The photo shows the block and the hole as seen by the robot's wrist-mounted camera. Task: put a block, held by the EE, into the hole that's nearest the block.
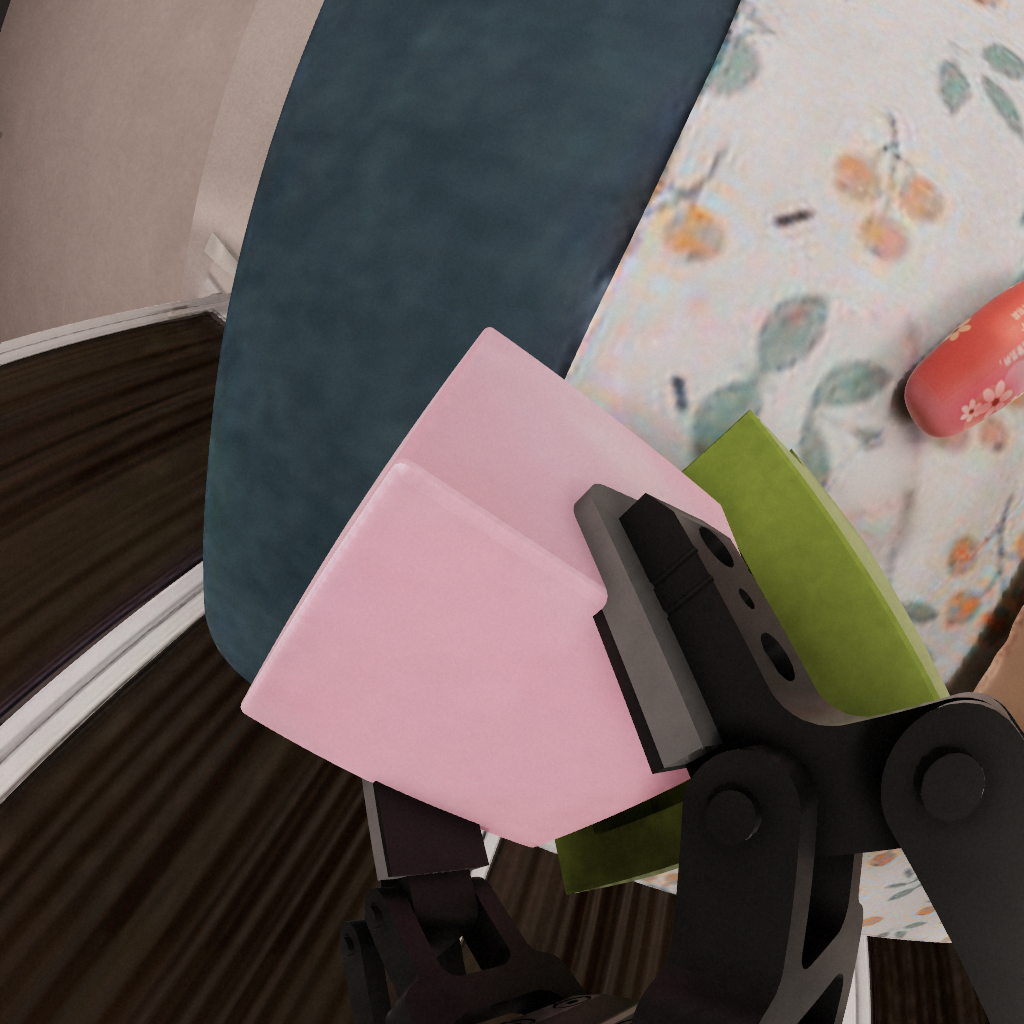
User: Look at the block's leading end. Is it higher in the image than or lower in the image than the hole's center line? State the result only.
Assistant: lower
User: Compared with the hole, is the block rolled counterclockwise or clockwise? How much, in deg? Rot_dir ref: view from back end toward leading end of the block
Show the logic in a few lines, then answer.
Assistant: Across its leading end, its midline runs from (543, 740) to (756, 589)
Matched to the hole, that would run from (543, 738) to (756, 591)
So it's rolled about 1° counterclockwise
Answer: counterclockwise, 1°
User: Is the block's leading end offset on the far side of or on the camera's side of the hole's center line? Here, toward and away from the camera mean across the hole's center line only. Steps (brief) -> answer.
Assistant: Leading end at (636, 679), hole at (661, 681)
Gap along the axis ≈ 20.4 mm
Pushed straight in, it lands at (685, 688)
Its miss has a component of 25.3 px towards the camera
Scale that way ≈ 3.13 px/mm
Offset = 25.3 / 3.13 = 8.1 mm
Answer: camera's side
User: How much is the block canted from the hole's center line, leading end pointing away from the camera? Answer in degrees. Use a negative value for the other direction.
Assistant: -15
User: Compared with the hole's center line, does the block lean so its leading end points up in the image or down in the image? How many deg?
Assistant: down, 14°
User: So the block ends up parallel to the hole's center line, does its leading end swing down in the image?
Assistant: no
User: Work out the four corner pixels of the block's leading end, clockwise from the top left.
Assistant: (550, 653), (722, 504), (799, 720), (532, 850)
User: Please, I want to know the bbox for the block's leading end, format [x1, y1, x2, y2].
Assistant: [532, 504, 799, 850]
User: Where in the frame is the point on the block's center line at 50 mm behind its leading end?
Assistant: (445, 567)
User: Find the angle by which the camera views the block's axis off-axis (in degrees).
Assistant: 55°
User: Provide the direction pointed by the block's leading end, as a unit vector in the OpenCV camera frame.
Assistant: [0.81, 0.54, 0.24]
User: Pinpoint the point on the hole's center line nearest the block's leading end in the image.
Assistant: (611, 670)
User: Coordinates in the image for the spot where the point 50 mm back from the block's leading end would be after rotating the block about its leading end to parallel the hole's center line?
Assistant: (447, 633)
